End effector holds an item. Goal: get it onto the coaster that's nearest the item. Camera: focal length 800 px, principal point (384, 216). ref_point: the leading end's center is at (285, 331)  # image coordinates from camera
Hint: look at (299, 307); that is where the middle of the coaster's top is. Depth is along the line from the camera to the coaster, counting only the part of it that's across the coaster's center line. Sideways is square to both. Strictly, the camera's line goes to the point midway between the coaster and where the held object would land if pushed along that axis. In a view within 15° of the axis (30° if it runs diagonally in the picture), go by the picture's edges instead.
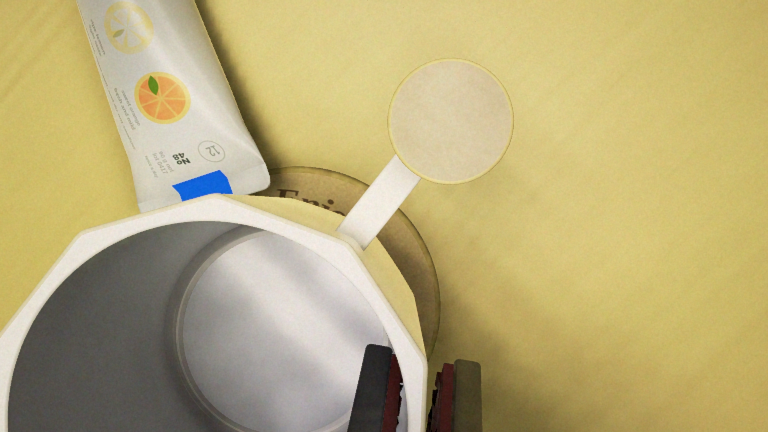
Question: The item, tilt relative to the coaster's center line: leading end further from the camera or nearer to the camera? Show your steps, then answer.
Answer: If it were straight, the item would be seen about 20° from end-on
It's seen about 12° from end-on
Its tail end leans 20 - 12 = 8° nearer to the camera, so its leading end points further from the camera
Answer: further
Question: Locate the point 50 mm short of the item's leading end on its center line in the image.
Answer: (257, 363)
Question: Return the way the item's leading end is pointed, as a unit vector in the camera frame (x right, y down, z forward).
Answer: [0.02, -0.02, 1.00]
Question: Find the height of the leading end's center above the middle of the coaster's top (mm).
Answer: 29.7 mm
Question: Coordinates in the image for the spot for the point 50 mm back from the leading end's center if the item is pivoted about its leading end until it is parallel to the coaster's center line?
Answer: (250, 389)
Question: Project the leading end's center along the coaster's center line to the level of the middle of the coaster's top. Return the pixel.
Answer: (300, 306)
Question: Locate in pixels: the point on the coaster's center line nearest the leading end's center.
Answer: (284, 332)
